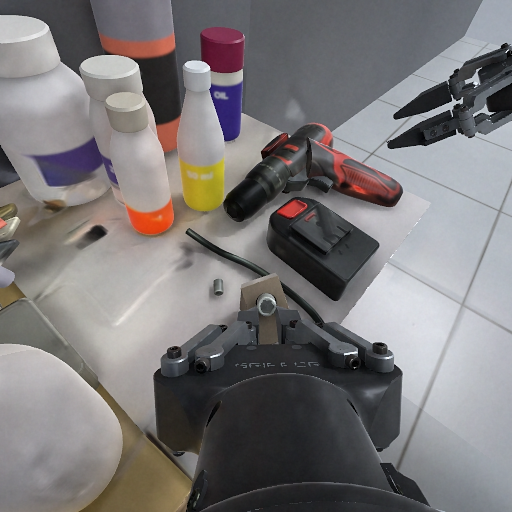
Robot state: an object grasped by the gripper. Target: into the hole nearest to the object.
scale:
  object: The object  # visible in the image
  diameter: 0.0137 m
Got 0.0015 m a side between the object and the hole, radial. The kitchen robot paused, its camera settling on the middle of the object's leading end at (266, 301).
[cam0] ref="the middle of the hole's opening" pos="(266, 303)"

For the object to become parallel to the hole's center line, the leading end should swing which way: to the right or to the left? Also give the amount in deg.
1° left

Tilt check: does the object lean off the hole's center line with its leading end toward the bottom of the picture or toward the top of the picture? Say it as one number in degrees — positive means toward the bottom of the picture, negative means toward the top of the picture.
-2

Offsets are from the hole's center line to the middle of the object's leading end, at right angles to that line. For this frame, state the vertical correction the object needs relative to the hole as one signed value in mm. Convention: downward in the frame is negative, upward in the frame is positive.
-2 mm
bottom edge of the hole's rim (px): (266, 314)
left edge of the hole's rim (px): (255, 303)
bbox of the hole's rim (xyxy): [255, 292, 277, 314]
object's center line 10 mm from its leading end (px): (266, 304)
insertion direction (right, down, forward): [-0.01, -0.03, 1.00]
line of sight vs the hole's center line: 10°
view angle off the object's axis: 12°
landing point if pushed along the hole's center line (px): (266, 301)
